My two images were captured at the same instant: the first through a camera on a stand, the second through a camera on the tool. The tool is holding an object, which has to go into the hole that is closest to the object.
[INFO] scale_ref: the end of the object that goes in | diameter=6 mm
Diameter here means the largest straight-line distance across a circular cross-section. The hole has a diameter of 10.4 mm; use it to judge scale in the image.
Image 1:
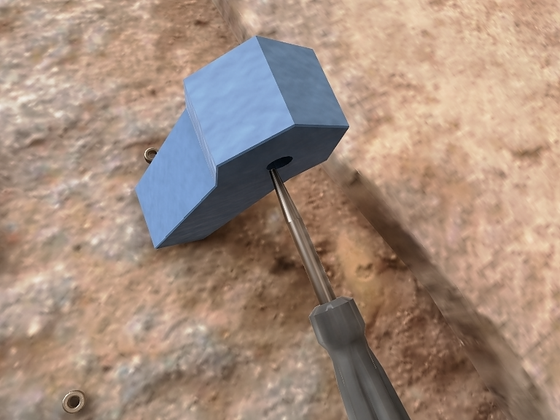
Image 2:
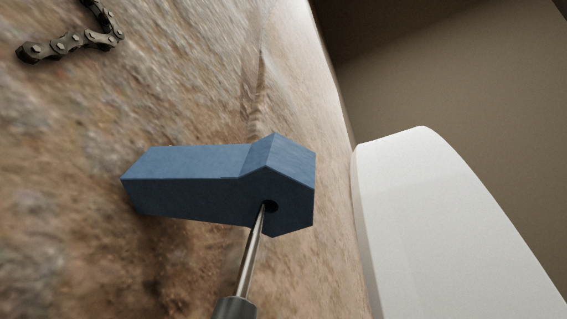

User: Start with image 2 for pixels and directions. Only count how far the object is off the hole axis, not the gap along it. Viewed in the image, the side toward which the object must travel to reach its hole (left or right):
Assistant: Right
